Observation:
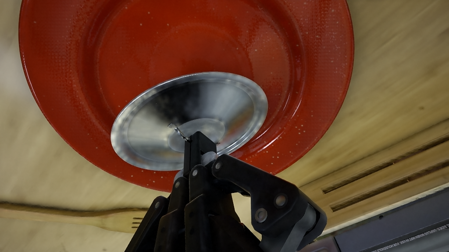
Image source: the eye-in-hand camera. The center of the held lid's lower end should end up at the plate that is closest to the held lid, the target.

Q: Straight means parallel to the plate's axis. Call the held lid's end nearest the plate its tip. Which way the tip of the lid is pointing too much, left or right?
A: It points too much to the left.
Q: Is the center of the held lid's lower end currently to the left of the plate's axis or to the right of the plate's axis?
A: Left
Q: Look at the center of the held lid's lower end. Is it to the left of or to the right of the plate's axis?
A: Left
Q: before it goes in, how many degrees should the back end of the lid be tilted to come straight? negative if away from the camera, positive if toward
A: +16°
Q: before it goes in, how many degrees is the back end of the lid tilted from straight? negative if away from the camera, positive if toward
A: -16°
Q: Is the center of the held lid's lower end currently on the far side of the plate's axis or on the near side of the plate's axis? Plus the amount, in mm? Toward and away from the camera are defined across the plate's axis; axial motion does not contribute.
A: Far side, 13.0 mm
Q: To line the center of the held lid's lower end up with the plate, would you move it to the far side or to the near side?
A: Near side
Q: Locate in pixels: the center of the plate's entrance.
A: [197, 99]
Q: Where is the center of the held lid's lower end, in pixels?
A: [194, 127]
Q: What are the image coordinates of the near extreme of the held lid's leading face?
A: [202, 75]
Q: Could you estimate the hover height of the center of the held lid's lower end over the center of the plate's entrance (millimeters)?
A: 20.8 mm
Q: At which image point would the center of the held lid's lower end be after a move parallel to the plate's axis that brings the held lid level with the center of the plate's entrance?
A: [194, 112]
